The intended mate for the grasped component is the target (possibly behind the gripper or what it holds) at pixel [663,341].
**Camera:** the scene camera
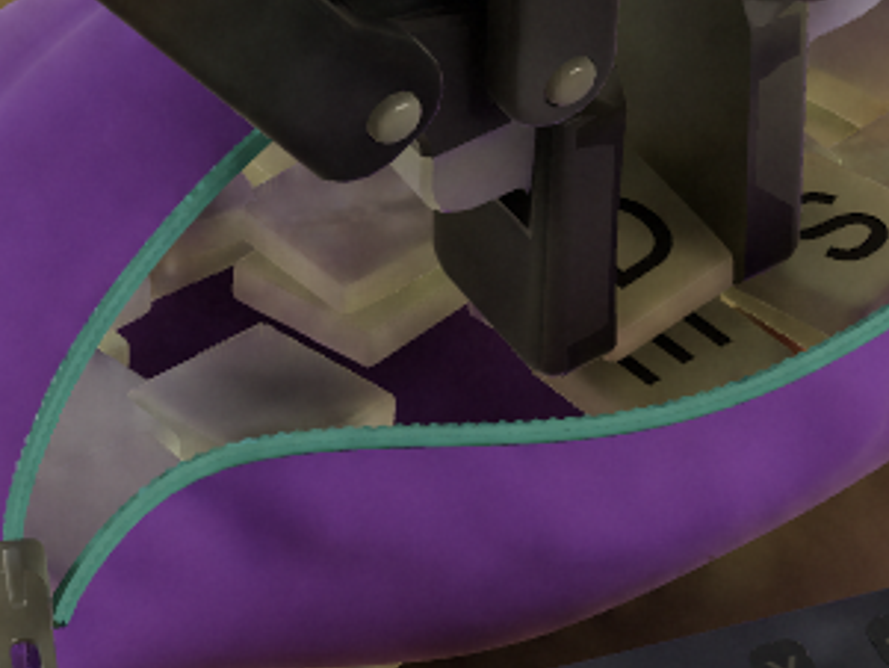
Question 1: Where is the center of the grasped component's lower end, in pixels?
[618, 267]
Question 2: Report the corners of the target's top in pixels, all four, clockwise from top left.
[523, 330], [669, 256], [803, 352], [656, 430]
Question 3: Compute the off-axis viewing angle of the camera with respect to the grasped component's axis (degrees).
43°
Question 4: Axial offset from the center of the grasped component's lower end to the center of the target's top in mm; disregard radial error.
4 mm
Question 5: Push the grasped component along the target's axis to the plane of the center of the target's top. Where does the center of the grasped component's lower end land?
[615, 301]
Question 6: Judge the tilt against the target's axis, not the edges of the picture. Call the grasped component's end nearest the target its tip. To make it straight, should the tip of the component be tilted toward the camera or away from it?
The tip should be tilted 9° toward the camera.
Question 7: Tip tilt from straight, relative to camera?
9° away from the camera.
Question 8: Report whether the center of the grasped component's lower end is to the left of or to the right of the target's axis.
left
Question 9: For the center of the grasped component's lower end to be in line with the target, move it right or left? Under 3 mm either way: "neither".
right
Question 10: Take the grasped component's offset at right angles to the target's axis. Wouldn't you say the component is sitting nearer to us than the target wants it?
No
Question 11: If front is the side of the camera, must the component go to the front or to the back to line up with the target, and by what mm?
To the front, 6 mm.
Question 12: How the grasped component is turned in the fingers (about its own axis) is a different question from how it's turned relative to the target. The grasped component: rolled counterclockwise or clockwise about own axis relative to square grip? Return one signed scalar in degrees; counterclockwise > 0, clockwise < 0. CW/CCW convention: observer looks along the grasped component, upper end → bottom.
8
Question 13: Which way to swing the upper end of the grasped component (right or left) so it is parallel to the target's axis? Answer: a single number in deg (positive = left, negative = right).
-3
